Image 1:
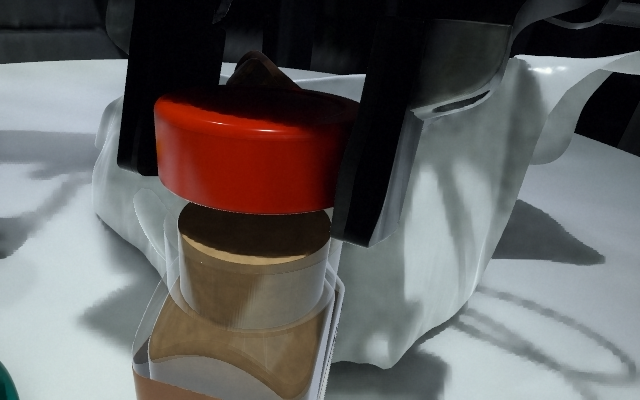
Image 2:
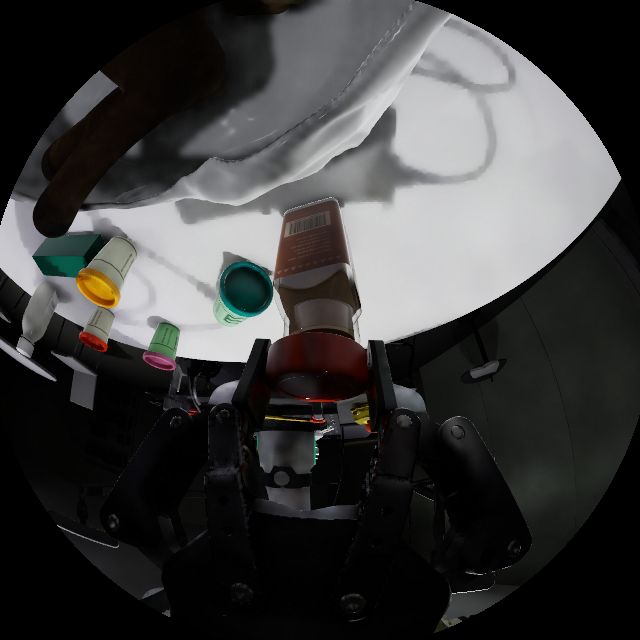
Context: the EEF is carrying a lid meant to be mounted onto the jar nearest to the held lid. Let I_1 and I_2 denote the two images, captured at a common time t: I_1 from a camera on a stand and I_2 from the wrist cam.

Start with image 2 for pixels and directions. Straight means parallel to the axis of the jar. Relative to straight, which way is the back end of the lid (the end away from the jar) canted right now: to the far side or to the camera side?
Camera side
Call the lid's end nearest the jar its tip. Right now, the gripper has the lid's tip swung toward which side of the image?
Right
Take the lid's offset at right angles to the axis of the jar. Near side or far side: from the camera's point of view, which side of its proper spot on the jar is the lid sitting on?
Near side
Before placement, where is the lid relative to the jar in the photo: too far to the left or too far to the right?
It's too far to the left.
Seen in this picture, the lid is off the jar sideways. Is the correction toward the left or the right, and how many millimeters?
Toward the right, 2.2 mm
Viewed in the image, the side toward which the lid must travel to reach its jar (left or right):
Right
